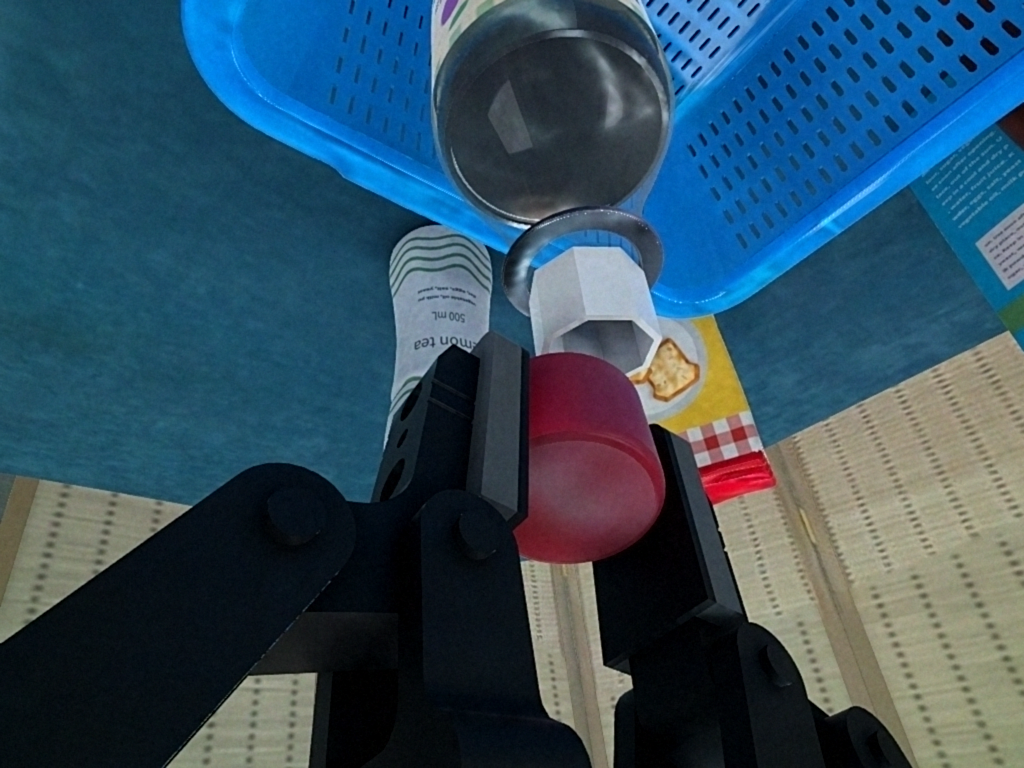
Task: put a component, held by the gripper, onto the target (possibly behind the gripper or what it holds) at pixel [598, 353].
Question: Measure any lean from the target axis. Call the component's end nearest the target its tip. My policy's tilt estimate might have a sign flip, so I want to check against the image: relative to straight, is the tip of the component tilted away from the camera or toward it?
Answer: The tip is tilted away from the camera.

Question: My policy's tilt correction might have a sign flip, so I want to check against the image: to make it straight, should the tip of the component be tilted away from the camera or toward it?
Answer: The tip should be tilted toward the camera.

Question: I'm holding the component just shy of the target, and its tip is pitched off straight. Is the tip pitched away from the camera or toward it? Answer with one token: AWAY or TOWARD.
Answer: AWAY

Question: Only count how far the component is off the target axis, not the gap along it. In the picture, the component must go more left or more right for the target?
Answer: More right

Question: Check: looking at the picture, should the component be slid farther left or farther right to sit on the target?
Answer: Farther right
